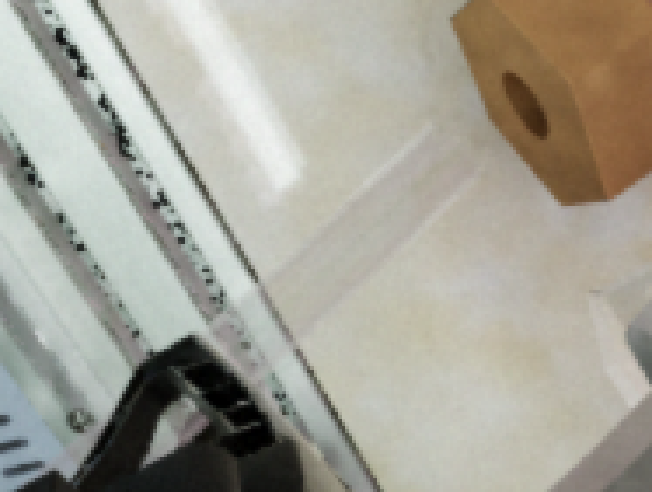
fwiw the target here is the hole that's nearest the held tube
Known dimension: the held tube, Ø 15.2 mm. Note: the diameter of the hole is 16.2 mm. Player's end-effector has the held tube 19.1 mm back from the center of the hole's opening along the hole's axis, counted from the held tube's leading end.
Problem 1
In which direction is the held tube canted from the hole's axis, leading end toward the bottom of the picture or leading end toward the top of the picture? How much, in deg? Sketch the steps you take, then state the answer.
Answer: Leading end at (454, 150)
50 mm back along its center line: (269, 321)
If it were straight, that would be at (240, 281)
The difference has a component of 48.7 px toward the bottom of the picture
At about 5.1 px/mm, that's 48.7 / 5.1 = 9.5 mm
Its tail end leans asin(9.5 / 50) = 11° that way, so its leading end points toward the top of the picture
=> up, 11 degrees
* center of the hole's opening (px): (525, 105)
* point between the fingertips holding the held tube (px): (198, 382)
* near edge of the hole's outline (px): (536, 97)
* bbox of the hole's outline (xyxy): [502, 71, 549, 138]
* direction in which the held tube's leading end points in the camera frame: [0.75, -0.65, 0.08]
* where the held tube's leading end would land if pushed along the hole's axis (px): (529, 101)
